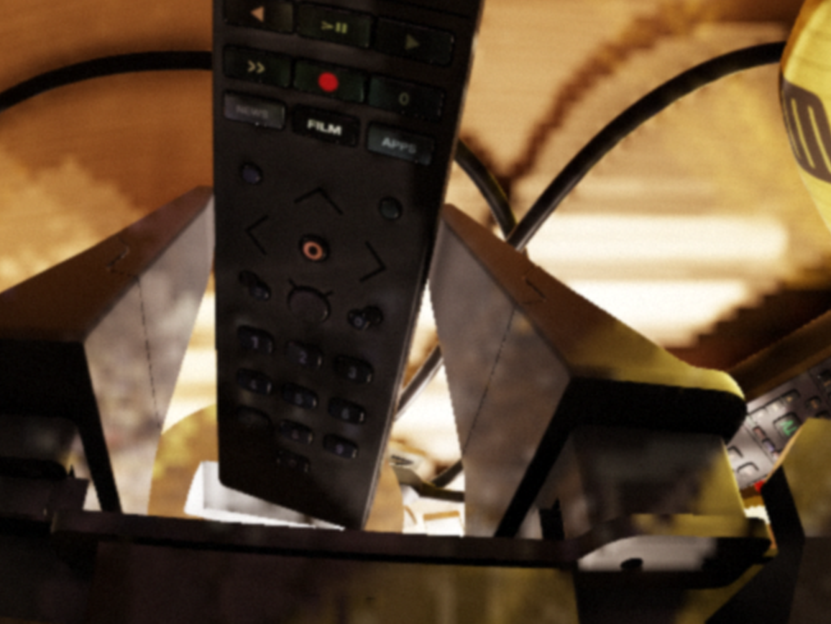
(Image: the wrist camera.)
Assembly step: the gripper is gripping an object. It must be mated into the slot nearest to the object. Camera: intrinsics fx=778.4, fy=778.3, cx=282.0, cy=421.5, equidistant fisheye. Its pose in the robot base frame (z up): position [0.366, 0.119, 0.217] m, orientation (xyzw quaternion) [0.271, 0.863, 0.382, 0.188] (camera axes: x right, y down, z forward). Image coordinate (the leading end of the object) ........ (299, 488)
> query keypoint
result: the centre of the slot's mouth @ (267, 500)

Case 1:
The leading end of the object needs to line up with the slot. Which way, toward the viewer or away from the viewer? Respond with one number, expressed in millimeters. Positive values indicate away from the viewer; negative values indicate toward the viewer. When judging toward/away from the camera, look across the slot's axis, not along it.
+1
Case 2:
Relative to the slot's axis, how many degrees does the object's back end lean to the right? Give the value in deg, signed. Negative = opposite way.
-1
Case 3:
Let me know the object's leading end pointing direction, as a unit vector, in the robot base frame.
[0.65, 0.76, 0.00]
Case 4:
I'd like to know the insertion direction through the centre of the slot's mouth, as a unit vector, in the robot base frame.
[0.67, 0.74, 0.00]
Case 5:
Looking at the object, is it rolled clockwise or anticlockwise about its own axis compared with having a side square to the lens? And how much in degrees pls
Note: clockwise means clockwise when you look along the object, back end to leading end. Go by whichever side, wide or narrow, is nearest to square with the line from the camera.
clockwise, 15°
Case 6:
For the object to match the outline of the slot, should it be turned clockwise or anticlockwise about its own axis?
anticlockwise
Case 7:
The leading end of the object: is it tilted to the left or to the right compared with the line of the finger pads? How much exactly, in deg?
left, 1°
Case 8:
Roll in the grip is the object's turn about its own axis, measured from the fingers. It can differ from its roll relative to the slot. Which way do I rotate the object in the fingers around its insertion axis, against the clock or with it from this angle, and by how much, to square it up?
Against the clock, 18°
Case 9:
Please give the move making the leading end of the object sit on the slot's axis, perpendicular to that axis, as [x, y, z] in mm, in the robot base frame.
[6.5, -5.8, -0.5]
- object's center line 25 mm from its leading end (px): (305, 434)
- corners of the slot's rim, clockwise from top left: (198, 459), (349, 484), (341, 542), (182, 515)
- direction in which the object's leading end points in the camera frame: [-0.05, 0.64, 0.77]
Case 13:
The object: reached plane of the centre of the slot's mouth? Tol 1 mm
no
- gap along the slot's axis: 9 mm
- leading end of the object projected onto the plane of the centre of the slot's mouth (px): (296, 505)
